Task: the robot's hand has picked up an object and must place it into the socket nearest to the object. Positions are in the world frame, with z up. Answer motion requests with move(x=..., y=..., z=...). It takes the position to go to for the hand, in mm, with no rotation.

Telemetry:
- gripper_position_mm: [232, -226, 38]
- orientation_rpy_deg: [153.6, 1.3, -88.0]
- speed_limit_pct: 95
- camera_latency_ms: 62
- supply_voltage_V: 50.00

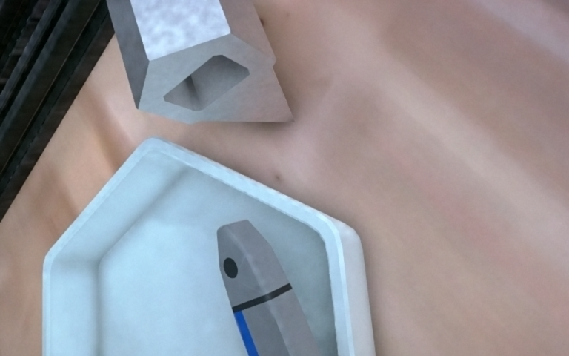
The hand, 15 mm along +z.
move(x=232, y=-226, z=53)
